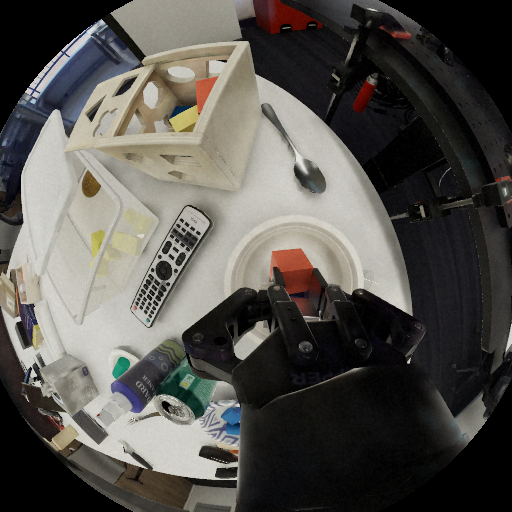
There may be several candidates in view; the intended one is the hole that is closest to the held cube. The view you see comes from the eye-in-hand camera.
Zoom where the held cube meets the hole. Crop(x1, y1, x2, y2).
crop(250, 230, 350, 330)
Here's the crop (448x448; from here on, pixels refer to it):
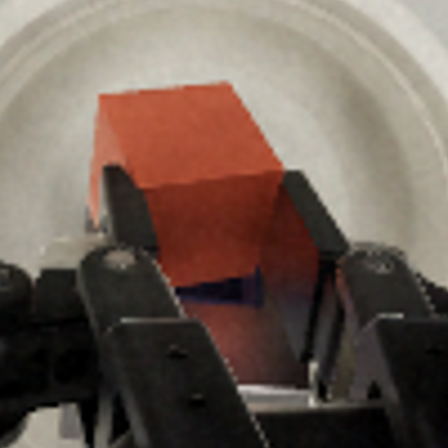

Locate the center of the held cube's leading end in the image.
(168, 236)

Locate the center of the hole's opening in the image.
(185, 247)

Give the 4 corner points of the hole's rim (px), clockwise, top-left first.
(121, 197), (249, 209), (256, 302), (113, 290)

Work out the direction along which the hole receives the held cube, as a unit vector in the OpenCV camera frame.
[-0.01, 0.83, 0.56]

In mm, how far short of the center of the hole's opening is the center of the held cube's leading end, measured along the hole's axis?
5 mm

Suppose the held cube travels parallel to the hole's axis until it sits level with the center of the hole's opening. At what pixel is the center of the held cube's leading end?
(166, 252)

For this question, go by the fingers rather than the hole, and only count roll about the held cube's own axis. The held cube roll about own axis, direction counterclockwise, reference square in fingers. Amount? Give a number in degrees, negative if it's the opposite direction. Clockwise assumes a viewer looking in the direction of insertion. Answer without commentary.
13

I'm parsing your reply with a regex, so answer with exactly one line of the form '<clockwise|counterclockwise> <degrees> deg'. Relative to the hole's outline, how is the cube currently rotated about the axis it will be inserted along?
counterclockwise 20 deg

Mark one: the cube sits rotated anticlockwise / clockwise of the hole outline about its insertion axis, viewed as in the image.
anticlockwise

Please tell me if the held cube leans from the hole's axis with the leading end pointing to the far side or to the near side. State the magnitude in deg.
Far side, 2°

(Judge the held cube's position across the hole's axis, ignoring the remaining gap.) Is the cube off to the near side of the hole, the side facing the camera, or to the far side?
near

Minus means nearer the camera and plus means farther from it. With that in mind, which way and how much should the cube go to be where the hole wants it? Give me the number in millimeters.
+3 mm
